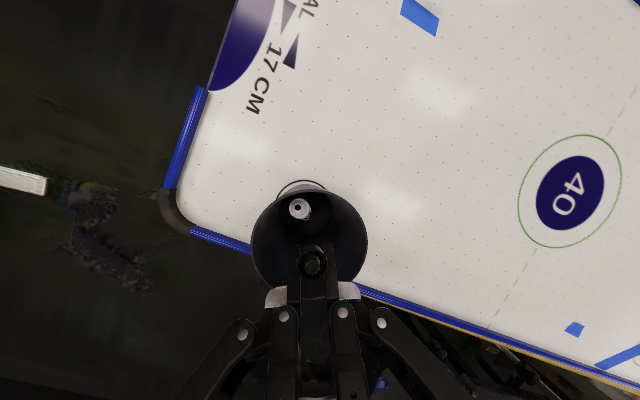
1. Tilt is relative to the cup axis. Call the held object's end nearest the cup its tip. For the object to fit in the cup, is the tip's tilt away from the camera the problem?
Yes
